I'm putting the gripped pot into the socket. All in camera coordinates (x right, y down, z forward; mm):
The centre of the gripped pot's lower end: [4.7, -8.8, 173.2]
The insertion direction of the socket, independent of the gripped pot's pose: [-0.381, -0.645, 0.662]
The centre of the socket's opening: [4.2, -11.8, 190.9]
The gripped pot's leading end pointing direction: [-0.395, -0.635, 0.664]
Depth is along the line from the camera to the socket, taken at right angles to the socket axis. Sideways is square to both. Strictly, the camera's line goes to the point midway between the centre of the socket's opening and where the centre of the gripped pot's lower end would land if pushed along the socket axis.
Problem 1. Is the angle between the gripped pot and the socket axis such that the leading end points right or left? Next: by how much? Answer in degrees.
left, 1 deg
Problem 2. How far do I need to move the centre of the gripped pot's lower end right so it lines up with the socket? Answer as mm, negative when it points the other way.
0
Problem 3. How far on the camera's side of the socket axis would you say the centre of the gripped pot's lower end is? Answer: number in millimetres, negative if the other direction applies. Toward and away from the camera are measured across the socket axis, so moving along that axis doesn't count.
+11
